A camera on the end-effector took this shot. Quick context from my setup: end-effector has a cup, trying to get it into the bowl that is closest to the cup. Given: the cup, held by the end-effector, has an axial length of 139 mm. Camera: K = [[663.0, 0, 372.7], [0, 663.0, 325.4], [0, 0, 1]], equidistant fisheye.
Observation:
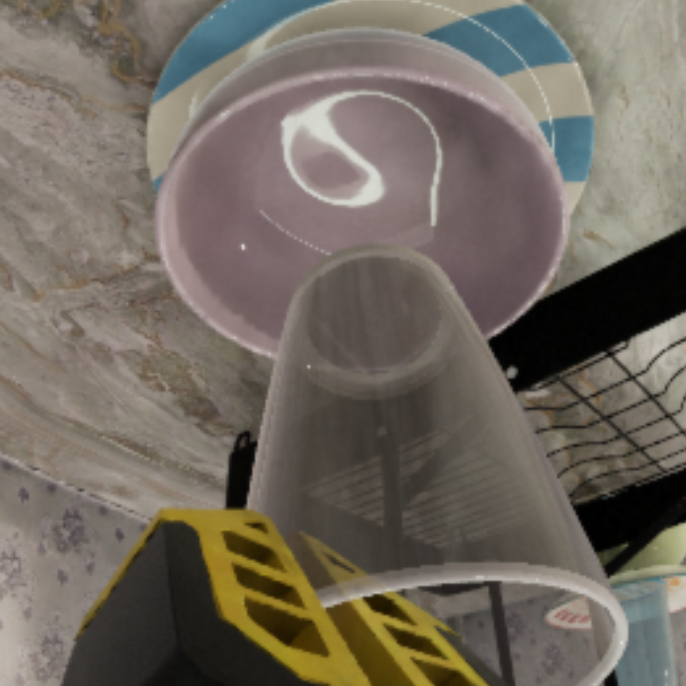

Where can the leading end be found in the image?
(373, 318)
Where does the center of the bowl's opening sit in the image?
(363, 253)
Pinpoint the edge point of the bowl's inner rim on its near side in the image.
(356, 77)
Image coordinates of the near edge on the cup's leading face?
(369, 241)
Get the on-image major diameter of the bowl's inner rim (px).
397 px
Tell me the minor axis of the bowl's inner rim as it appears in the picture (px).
289 px
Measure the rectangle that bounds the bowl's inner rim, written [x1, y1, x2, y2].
[164, 78, 560, 368]
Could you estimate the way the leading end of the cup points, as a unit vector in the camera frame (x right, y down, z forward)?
[-0.08, -0.55, 0.83]
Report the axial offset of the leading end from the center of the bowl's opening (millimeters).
22.2 mm
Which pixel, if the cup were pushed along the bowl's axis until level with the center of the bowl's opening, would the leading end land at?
(371, 273)
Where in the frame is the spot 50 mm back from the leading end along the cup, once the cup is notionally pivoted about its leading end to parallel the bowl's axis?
(378, 441)
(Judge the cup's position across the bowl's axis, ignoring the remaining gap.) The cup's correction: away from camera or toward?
Toward the camera.
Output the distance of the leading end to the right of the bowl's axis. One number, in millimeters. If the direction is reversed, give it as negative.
3.0
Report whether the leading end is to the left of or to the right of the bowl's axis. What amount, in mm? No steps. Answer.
right, 3.0 mm
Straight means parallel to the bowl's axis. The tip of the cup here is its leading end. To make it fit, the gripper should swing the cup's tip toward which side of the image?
Right
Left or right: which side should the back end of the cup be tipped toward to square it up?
Left
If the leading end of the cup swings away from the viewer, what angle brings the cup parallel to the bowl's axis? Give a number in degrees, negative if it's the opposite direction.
-17
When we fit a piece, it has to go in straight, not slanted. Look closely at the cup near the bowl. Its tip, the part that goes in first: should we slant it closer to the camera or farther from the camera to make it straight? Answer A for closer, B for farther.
A
